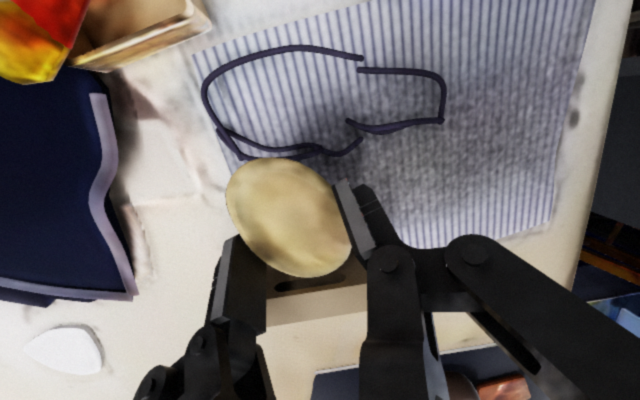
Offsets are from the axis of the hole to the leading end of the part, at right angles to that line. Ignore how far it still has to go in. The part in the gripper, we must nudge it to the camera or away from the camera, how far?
To the camera, 3.3 mm.
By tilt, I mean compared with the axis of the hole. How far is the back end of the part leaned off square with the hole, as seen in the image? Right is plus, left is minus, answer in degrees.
-17°
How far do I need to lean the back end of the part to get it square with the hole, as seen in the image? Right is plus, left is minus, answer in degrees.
17°
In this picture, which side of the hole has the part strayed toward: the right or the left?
It has strayed toward the right.
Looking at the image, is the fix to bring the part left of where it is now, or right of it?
The fix is to bring it left.
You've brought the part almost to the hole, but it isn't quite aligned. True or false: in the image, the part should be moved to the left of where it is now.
True
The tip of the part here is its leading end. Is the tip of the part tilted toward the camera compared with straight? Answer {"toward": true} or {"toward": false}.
{"toward": false}
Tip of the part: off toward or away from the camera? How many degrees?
Away, 18°
